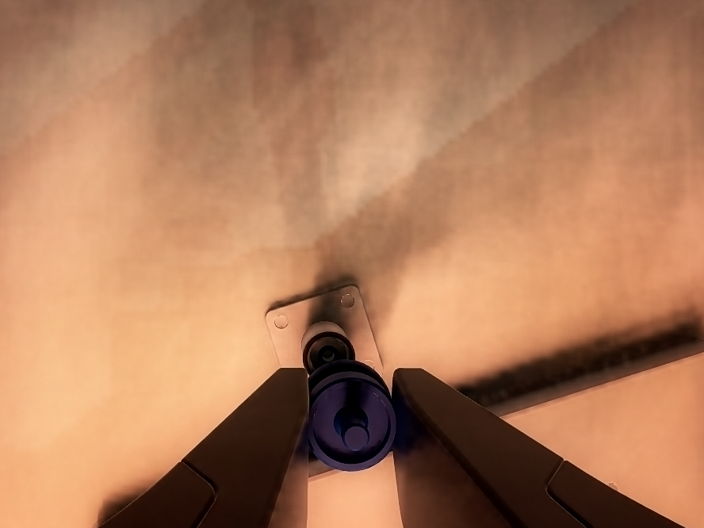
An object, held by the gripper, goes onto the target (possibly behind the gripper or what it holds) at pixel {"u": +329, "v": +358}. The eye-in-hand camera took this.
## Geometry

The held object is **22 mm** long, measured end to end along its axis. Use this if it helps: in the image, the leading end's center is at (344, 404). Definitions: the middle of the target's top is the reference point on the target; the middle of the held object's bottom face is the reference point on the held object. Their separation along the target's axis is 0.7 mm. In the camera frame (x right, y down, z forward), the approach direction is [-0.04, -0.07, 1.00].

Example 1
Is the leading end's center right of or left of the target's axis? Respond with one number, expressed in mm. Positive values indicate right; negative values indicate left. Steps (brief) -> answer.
Leading end at (344, 404), target at (329, 358)
Gap along the axis ≈ 0.7 mm
Pushed straight on, it lands at (344, 403)
Its miss has a component of 15.3 px right
Scale that way ≈ 6.29 px/mm
Offset = 15.3 / 6.29 = 2.4 mm
So: 2.4
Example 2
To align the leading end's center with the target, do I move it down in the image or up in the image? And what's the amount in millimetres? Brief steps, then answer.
Leading end at (344, 404), target at (329, 358)
Gap along the axis ≈ 0.7 mm
Pushed straight on, it lands at (344, 403)
Its miss has a component of 45.0 px down in the image
Scale that way ≈ 6.23 px/mm
Offset = 45.0 / 6.23 = 7.2 mm
So: 7.2 mm up
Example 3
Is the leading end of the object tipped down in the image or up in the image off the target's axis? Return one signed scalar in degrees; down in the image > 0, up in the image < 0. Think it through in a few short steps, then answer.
Leading end at (344, 404)
20 mm back along its center line: (354, 434)
If it were straight, that would be at (355, 437)
The difference has a component of 3.5 px up in the image
At about 7.47 px/mm, that's 3.5 / 7.47 = 0.5 mm
Its tail end leans asin(0.5 / 20) = 1° that way, so its leading end points down in the image
So: 1
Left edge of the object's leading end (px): (299, 404)
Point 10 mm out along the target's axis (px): (332, 369)
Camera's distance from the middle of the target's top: 11.9 cm
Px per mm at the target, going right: 6.3
